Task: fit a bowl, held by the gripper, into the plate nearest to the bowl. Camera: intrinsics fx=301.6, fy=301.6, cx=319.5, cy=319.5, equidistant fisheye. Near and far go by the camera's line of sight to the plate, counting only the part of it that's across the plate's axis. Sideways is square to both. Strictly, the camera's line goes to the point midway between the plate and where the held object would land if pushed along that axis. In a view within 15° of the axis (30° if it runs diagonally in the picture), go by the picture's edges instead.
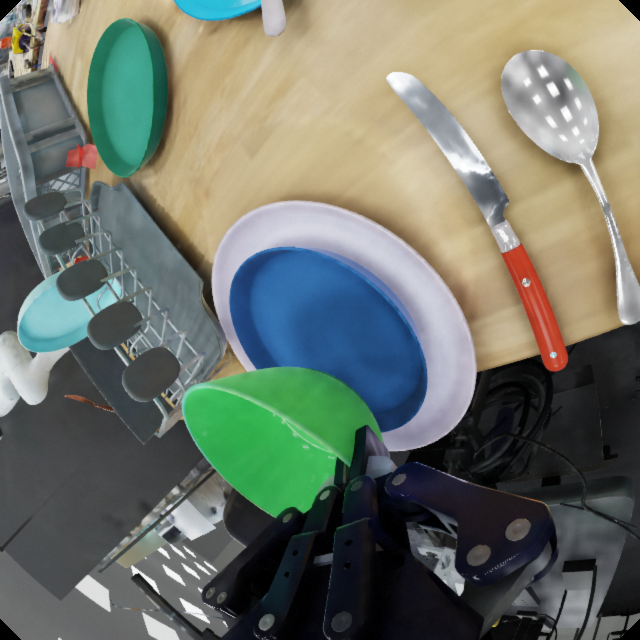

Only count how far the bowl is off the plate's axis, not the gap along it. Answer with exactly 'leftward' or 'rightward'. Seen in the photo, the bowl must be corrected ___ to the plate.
leftward
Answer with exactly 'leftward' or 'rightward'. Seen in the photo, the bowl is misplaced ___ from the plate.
rightward
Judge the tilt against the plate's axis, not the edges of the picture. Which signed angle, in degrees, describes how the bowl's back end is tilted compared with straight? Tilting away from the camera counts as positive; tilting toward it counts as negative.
-7°
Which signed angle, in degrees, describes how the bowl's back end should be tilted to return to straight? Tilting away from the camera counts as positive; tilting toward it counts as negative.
+7°
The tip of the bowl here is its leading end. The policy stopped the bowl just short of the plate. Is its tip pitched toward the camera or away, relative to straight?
Its tip is pitched away from the camera.
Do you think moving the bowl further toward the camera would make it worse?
No
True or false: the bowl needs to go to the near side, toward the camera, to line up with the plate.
True
